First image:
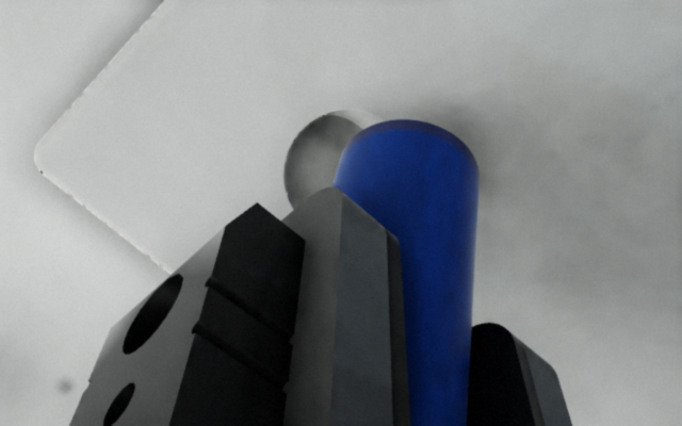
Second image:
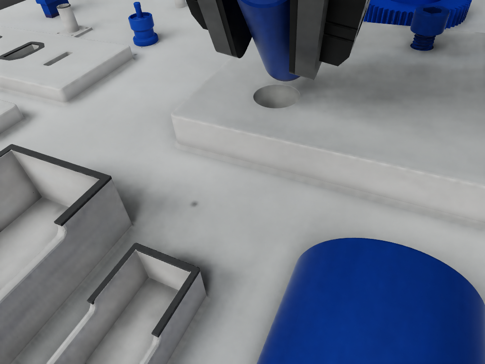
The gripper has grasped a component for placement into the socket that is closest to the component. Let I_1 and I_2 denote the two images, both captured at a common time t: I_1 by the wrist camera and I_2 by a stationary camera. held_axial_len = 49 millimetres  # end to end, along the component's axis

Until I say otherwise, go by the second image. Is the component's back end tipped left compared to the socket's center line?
yes
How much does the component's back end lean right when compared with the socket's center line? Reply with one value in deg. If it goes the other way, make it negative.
-6
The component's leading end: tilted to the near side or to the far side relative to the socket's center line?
far side
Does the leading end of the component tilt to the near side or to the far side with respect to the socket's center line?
far side
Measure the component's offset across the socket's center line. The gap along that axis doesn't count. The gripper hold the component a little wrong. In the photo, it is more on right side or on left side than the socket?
Right side
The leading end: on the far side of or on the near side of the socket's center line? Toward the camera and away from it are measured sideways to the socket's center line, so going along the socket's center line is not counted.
far side
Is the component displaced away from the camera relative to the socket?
Yes
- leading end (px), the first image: (408, 173)
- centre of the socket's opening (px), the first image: (348, 174)
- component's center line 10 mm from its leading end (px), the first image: (398, 235)
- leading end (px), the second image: (287, 58)
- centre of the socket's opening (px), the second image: (276, 95)
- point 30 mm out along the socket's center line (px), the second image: (276, 7)
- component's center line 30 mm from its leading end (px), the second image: (277, 14)
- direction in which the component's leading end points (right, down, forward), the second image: [0.21, 0.03, 0.98]
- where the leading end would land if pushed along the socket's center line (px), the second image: (286, 92)
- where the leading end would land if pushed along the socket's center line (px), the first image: (377, 169)
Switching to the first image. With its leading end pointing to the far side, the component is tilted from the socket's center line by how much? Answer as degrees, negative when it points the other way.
19
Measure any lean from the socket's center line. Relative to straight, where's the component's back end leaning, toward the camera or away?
It's leaning toward the camera.
